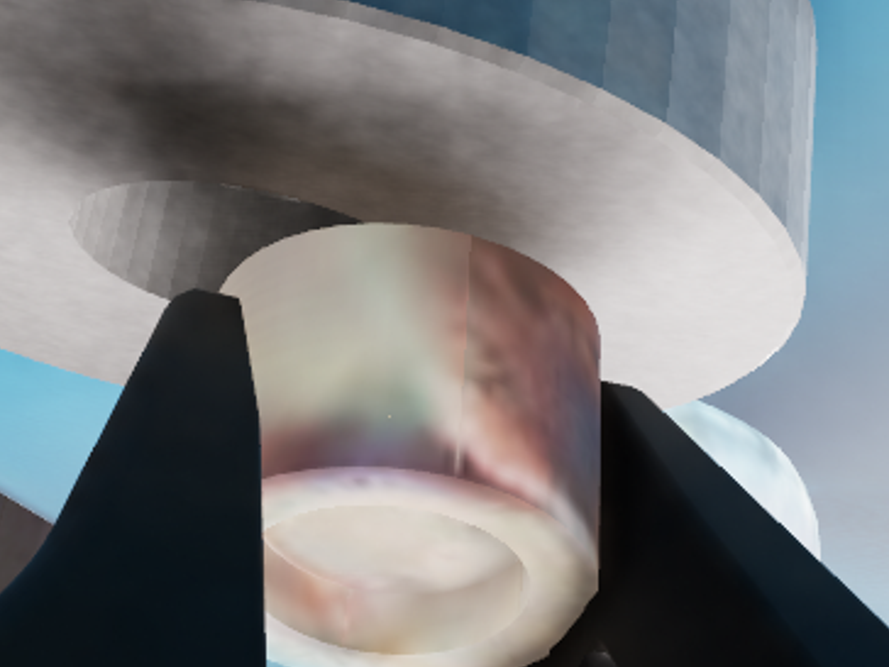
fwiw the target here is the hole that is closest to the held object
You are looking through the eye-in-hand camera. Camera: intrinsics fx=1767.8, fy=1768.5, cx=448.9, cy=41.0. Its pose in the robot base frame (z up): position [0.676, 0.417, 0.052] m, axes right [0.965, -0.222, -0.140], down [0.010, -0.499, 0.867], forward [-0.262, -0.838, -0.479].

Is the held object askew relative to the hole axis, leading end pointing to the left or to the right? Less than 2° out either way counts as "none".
Left
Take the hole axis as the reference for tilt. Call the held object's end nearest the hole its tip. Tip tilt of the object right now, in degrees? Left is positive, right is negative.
+3°
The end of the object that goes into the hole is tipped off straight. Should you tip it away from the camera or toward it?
toward
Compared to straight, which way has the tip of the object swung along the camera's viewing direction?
Away from the camera
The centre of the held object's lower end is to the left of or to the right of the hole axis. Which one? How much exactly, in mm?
Right, 9.8 mm
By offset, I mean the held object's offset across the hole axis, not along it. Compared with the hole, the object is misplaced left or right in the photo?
Right
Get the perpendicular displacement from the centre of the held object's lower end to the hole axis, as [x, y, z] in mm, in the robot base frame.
[-11.7, -3.4, 0.0]
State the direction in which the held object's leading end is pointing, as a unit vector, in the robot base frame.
[-0.13, -0.21, -0.97]
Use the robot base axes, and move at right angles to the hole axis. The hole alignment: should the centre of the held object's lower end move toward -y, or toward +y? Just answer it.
-y
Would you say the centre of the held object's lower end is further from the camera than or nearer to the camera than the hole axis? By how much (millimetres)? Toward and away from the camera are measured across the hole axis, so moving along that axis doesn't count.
Nearer, 7.2 mm
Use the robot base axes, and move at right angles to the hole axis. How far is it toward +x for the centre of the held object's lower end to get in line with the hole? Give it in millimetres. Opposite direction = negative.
-11.7
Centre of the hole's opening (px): (250, 261)
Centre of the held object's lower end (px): (406, 338)
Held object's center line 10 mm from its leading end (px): (392, 499)
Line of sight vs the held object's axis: 57°
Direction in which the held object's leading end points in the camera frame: [0.06, -0.74, 0.67]
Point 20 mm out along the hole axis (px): (181, 592)
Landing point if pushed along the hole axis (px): (421, 247)
